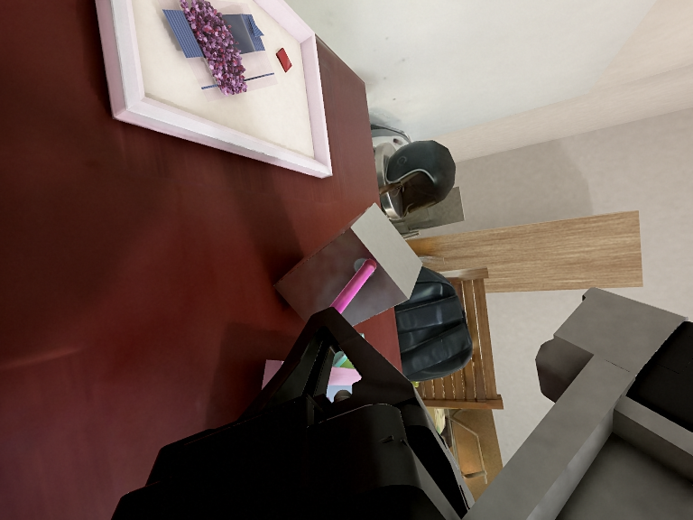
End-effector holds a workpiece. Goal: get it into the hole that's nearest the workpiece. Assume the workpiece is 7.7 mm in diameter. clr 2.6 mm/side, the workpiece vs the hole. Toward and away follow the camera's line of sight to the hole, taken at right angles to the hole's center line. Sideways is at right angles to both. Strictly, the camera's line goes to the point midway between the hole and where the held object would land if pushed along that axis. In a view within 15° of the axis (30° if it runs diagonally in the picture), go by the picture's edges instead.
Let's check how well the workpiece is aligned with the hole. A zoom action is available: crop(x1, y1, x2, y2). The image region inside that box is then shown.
crop(310, 220, 410, 320)
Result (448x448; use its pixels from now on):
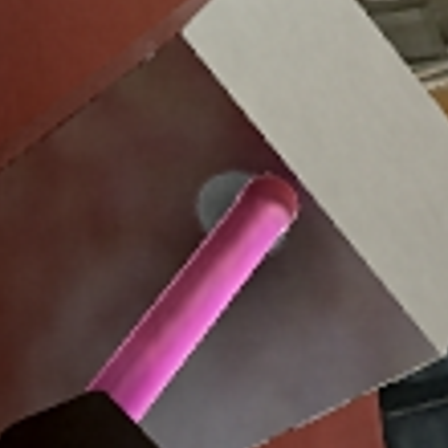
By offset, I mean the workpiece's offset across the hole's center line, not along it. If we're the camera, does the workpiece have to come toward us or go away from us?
away from us
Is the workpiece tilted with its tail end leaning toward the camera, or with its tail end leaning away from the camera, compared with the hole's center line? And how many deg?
away, 22°
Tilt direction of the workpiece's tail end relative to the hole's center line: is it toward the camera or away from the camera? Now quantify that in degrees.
away, 22°
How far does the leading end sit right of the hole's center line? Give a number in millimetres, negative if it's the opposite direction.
2.3
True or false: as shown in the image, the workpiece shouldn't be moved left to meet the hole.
False
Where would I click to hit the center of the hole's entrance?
(241, 214)
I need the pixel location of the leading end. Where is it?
(278, 191)
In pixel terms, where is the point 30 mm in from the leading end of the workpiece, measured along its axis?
(152, 353)
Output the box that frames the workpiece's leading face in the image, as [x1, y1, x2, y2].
[253, 169, 303, 213]
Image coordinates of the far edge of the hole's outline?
(220, 246)
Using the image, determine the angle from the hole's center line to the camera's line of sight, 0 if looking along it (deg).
36°
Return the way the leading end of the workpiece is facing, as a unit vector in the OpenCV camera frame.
[0.55, -0.65, 0.52]
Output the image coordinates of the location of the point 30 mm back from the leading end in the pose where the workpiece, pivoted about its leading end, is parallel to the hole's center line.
(197, 312)
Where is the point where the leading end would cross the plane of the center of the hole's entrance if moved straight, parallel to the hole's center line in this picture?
(281, 186)
